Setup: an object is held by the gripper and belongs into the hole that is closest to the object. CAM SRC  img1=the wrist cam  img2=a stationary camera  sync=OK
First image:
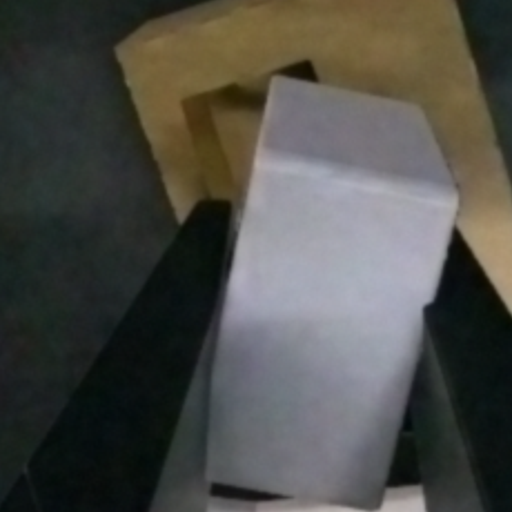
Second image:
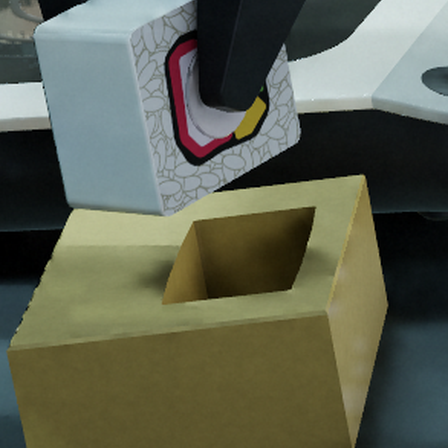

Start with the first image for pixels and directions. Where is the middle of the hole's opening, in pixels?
(283, 190)
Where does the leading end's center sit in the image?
(318, 212)
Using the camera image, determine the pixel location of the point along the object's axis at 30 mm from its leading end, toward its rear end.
(319, 339)
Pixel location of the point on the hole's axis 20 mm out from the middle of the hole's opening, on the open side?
(275, 248)
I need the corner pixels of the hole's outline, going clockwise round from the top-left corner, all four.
(176, 100), (313, 57), (386, 276), (254, 316)
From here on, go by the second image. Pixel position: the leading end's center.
(186, 176)
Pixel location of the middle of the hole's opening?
(240, 254)
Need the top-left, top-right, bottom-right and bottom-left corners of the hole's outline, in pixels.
(190, 220), (319, 205), (293, 289), (158, 305)
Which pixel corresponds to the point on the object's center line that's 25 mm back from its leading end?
(157, 28)
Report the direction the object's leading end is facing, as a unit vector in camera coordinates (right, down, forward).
[0.18, 0.94, 0.30]
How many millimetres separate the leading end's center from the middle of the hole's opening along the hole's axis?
14.7 mm
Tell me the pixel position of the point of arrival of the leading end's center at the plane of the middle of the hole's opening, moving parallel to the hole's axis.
(202, 260)
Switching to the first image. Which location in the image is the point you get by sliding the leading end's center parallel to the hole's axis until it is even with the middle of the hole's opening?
(319, 173)
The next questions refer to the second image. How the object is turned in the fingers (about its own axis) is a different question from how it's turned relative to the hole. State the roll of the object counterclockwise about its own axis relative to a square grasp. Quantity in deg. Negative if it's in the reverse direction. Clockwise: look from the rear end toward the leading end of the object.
-12
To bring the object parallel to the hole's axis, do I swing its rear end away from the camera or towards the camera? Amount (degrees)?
Towards, 1 degree
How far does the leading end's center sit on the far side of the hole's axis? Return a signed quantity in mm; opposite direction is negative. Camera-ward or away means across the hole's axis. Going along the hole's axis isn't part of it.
0.4
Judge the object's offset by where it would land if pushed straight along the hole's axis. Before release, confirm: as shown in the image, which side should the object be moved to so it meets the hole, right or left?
Right
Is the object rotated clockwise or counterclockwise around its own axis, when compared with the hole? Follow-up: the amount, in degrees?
Clockwise, 30 degrees
